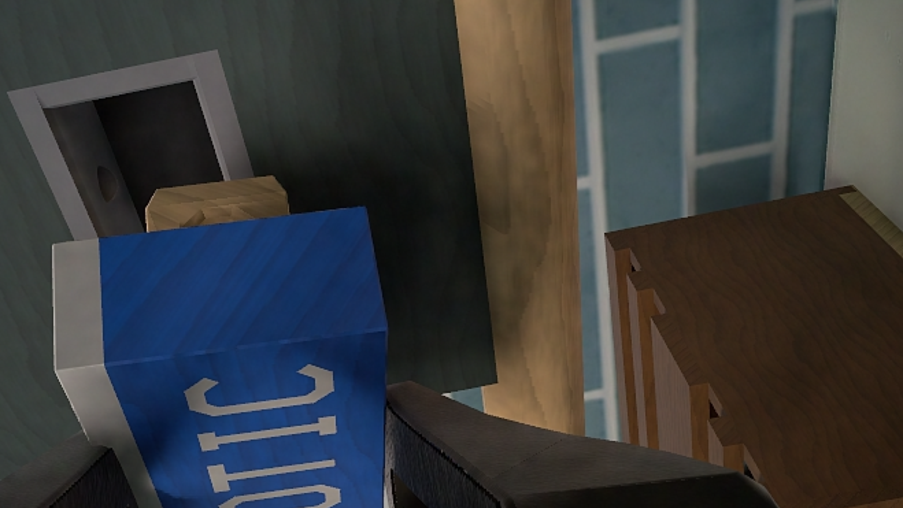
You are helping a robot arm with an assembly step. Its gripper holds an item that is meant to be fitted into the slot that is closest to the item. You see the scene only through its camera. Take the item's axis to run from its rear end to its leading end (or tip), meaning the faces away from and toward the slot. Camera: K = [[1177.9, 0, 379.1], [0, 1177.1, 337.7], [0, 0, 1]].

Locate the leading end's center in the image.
(229, 260)
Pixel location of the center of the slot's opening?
(165, 213)
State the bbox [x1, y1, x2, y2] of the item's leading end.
[151, 171, 293, 334]
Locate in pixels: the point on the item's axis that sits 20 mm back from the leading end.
(242, 382)
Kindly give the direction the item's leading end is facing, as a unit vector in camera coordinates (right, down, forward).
[-0.15, -0.86, 0.49]
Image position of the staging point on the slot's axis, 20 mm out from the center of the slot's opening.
(165, 310)
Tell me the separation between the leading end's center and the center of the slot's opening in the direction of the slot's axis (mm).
7.4 mm
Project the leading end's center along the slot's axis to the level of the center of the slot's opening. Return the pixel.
(227, 227)
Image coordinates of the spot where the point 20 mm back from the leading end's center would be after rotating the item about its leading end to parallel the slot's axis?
(236, 362)
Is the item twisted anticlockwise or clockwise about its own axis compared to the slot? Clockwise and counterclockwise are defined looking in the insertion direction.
Clockwise
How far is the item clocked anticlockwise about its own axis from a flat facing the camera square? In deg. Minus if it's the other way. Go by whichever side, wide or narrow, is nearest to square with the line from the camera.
3
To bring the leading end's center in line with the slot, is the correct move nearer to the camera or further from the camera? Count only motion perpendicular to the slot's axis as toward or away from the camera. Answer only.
Nearer
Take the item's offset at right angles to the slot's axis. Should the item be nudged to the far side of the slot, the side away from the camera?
No
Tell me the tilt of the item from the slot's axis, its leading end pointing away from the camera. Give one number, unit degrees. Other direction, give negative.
-13
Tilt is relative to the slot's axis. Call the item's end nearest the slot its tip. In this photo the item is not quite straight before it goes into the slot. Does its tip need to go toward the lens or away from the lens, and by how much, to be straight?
Away from the lens, 13°
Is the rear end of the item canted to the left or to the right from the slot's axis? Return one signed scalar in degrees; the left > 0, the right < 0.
-3
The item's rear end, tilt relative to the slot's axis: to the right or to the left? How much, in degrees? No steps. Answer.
Right, 3 degrees
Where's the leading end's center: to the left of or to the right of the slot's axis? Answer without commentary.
Right
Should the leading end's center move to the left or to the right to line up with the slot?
Left
